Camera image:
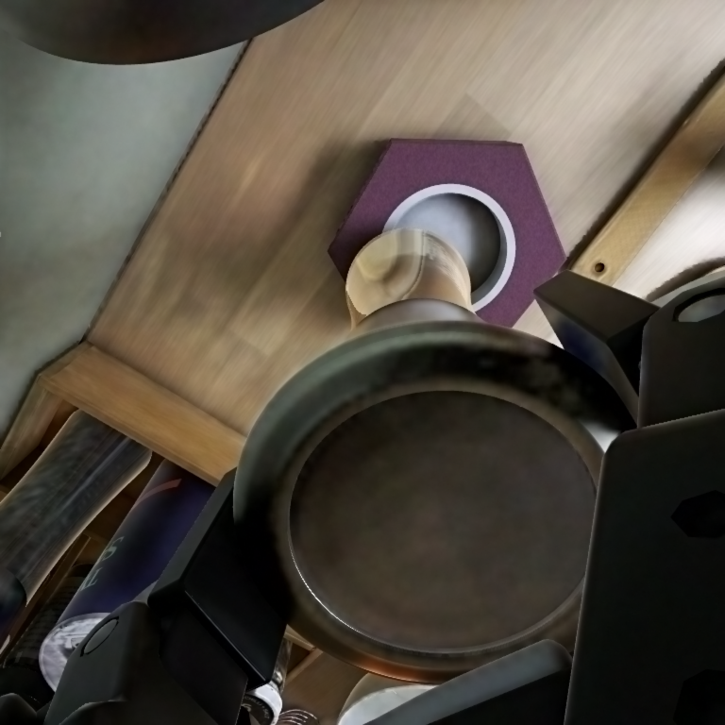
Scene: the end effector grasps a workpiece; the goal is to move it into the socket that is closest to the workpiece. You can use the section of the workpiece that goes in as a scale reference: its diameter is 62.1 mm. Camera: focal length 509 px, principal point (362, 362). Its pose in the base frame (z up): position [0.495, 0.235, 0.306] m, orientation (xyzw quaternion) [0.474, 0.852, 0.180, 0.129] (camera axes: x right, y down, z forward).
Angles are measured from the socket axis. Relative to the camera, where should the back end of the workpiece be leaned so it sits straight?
Away from the camera
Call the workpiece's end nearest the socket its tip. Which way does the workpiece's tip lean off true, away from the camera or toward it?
Away
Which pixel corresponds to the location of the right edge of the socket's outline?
(506, 239)
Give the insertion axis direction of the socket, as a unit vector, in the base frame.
[0.00, 0.00, -1.00]
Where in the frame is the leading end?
(407, 291)
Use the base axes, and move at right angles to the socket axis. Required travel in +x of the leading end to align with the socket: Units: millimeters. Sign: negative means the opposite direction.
-22.0
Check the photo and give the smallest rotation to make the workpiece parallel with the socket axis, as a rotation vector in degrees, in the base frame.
[-4, 5, 0]
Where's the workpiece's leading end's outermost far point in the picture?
(422, 348)
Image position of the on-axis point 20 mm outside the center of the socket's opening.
(450, 265)
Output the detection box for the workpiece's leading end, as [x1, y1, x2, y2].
[346, 227, 470, 349]
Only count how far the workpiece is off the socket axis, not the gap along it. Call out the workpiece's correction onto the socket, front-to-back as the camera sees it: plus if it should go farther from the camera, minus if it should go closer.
-7.2 mm
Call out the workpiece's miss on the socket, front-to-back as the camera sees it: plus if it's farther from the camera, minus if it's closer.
+7.2 mm
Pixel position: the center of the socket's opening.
(446, 255)
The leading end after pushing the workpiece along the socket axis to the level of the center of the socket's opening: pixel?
(406, 279)
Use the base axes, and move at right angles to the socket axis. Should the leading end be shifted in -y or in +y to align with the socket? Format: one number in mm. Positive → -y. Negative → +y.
-10.3
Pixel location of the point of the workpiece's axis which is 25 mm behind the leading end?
(409, 301)
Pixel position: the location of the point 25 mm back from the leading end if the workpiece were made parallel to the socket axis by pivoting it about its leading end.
(409, 307)
